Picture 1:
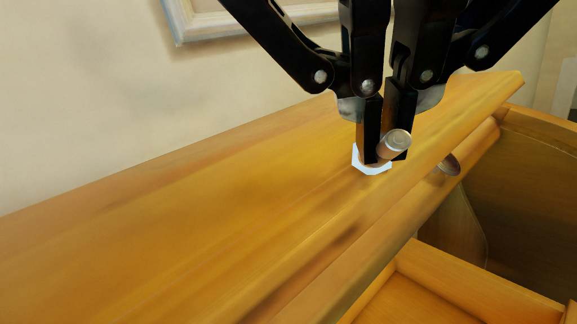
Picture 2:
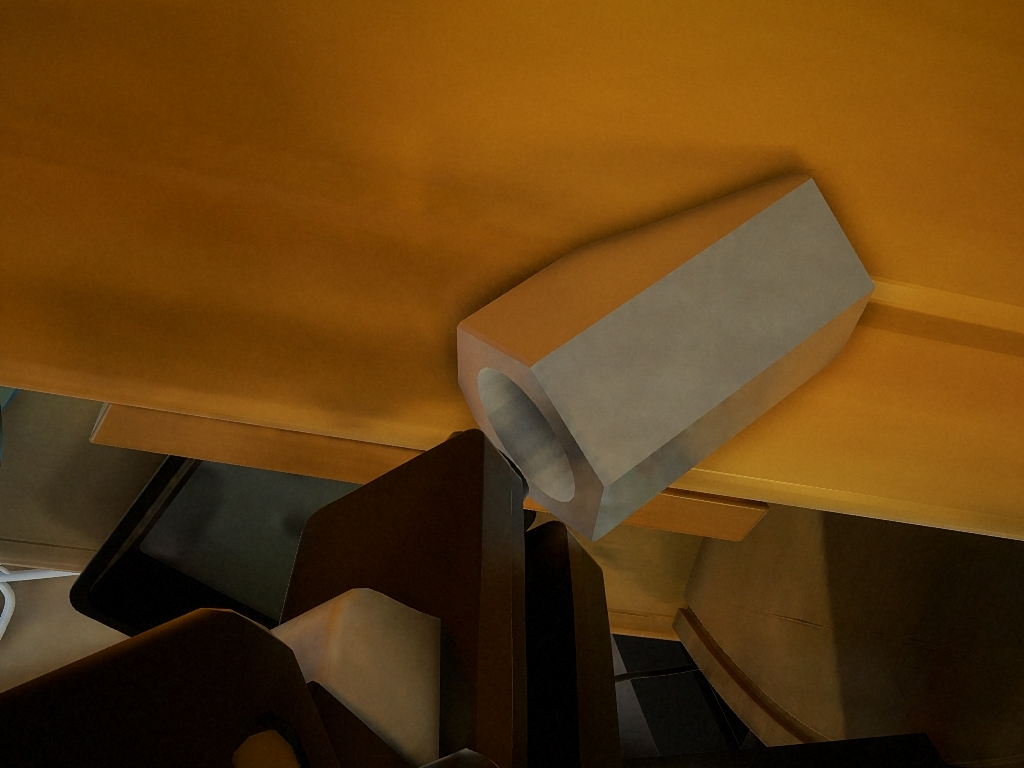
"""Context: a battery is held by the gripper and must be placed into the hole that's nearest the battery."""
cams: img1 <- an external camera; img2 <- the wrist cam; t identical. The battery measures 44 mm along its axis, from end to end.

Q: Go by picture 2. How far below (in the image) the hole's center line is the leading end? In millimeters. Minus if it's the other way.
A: +0.3
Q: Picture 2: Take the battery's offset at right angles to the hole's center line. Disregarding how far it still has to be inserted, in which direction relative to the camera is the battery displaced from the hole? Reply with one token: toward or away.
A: away
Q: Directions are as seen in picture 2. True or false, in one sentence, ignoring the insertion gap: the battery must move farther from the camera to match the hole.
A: False, it must not move farther from the camera.
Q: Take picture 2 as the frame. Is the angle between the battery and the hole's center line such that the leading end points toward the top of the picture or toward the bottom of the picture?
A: up
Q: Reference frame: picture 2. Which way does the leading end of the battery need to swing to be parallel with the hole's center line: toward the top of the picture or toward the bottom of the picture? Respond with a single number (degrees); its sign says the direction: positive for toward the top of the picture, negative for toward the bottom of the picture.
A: -17
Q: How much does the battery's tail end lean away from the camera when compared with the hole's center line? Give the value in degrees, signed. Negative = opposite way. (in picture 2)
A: -6
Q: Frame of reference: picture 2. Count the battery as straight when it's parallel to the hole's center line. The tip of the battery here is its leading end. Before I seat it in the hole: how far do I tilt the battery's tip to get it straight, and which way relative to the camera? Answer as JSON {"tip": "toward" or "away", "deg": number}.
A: {"tip": "toward", "deg": 6}
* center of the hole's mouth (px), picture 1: (371, 155)
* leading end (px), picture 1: (375, 159)
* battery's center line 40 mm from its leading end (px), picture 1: (396, 141)
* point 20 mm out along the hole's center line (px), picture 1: (372, 157)
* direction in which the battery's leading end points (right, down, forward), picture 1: [0.15, 0.19, 0.97]
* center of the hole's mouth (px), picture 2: (524, 435)
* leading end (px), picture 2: (490, 463)
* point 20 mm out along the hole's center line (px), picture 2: (365, 546)
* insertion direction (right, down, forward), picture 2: [0.78, -0.52, 0.34]
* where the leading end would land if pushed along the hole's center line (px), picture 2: (518, 443)
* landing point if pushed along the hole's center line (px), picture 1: (375, 159)
